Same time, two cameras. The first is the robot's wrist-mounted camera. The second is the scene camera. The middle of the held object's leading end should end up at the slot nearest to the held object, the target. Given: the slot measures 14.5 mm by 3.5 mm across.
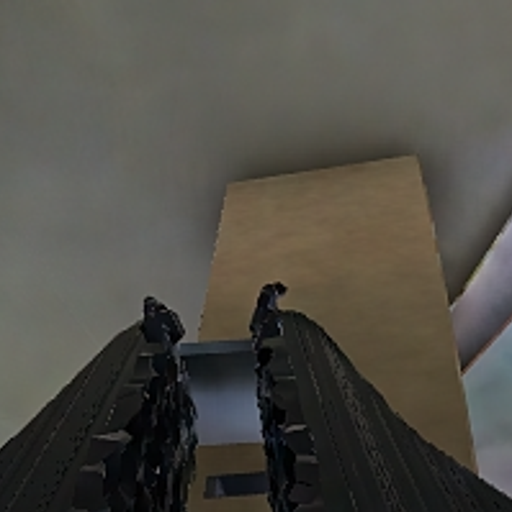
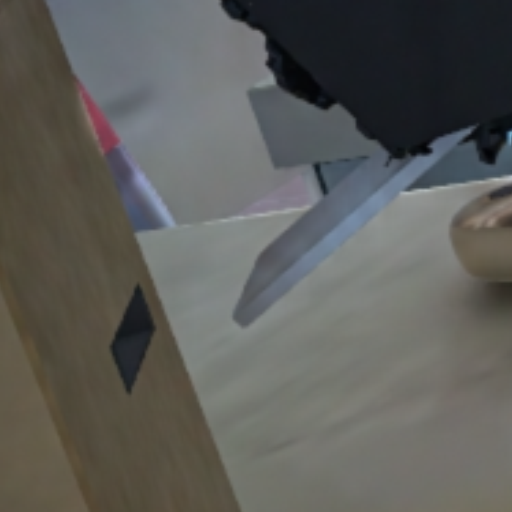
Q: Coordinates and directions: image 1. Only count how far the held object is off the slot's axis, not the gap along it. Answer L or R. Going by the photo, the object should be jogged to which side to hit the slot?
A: R
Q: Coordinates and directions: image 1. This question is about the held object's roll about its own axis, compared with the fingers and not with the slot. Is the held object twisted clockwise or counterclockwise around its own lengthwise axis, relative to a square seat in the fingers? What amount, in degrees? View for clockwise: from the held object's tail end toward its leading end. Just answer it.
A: Counterclockwise, 1°
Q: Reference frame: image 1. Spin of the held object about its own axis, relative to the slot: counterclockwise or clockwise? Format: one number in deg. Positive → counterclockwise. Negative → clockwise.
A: 5
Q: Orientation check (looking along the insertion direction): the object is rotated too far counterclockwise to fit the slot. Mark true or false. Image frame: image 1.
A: True
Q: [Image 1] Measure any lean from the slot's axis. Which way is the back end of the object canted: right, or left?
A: It's canted right.
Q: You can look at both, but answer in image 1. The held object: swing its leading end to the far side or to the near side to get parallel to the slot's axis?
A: Near side
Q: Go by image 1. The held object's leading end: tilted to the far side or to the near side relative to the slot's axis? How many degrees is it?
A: Far side, 27°
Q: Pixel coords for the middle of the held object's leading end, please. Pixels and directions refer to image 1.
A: (239, 438)
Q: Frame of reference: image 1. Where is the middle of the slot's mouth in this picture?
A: (266, 482)
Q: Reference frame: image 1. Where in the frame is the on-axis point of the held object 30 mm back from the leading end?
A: (222, 350)
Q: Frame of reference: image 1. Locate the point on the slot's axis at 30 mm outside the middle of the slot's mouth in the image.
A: (213, 324)
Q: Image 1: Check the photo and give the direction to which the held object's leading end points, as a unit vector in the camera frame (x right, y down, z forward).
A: [0.03, 0.62, 0.79]
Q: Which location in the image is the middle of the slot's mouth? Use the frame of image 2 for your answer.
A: (133, 337)
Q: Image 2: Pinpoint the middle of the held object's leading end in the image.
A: (249, 292)
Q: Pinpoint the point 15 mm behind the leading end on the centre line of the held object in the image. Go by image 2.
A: (376, 181)
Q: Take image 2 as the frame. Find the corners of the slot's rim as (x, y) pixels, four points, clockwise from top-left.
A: (137, 291), (152, 328), (129, 385), (114, 345)
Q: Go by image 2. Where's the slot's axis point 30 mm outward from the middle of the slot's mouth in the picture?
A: (481, 224)
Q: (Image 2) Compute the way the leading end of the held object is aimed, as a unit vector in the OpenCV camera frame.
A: [-0.72, 0.62, 0.31]
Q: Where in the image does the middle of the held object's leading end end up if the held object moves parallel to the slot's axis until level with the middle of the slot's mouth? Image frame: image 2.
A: (135, 329)
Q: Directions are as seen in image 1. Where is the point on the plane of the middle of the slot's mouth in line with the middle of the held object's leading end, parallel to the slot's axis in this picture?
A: (255, 484)
